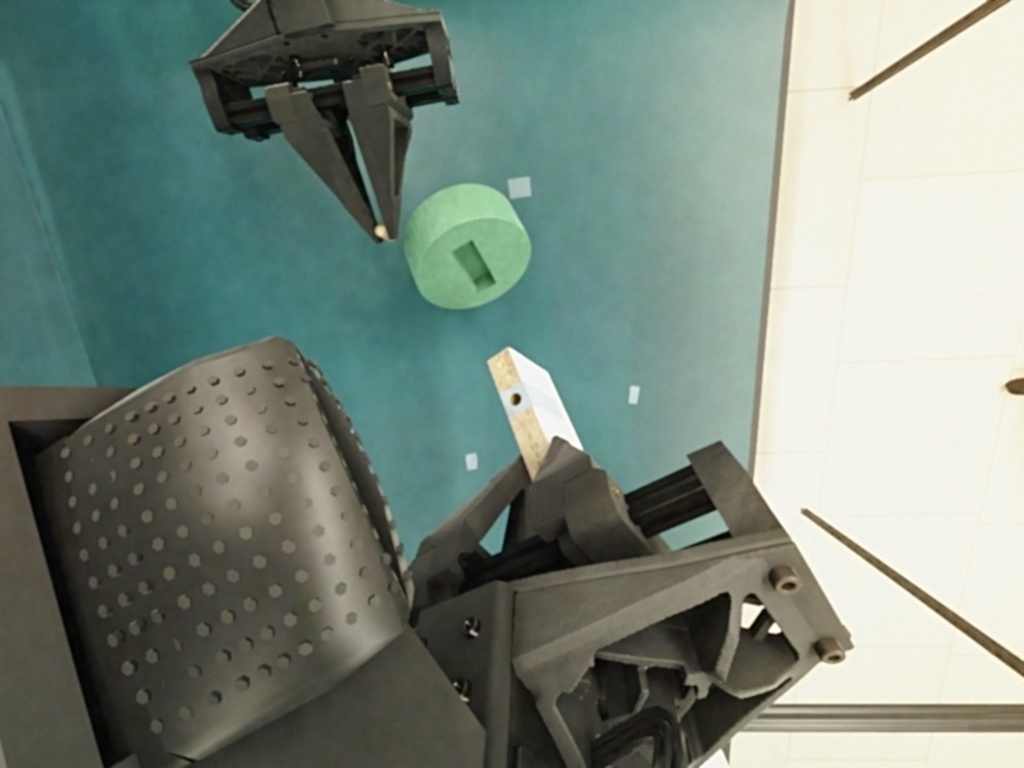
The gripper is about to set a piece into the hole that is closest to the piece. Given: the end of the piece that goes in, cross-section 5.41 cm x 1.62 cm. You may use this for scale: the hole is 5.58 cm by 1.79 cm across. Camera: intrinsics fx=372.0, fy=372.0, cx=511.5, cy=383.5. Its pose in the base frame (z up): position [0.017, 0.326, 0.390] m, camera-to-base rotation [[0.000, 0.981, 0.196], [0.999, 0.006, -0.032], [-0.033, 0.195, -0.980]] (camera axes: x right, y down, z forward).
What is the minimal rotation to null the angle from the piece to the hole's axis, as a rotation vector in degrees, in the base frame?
[-2, 4, 1]

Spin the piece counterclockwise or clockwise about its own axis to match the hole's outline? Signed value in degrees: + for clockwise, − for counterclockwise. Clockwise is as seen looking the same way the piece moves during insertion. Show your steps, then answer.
Across its leading end, its midline runs from [510, 373] to [529, 361]
Matched to the hole, that would run from [508, 372] to [530, 362]
So it's rolled about 14° counterclockwise
Answer: 14

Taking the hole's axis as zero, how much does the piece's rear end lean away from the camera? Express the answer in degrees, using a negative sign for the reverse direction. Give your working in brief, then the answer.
If it were straight, the piece would be seen about 65° from end-on
It's seen about 61° from end-on
Its rear end leans 65 - 61 = 4° towards the camera, so its leading end points away from the camera
Answer: -4

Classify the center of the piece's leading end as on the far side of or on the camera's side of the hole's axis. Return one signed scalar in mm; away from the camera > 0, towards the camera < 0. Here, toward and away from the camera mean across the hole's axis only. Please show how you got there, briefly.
Leading end at [519, 367], hole at [475, 268]
Gap along the axis ≈ 92.5 mm
Pushed straight in, it lands at [474, 267]
Its miss has a component of 1.5 px towards the camera
Scale that way ≈ 0.9 px/mm
Offset = 1.5 / 0.9 = 1.7 mm
Answer: -1.7

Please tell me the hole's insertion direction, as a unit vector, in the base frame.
[-0.75, -0.38, -0.54]

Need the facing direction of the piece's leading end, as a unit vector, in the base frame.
[-0.72, -0.35, -0.60]

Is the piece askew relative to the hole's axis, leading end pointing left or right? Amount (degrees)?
1° right

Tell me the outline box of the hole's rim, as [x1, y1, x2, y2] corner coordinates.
[449, 239, 497, 293]

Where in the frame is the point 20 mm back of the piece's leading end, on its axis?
[530, 392]

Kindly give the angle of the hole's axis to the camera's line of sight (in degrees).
49

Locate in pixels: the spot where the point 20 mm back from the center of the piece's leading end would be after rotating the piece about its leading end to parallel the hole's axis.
[531, 393]
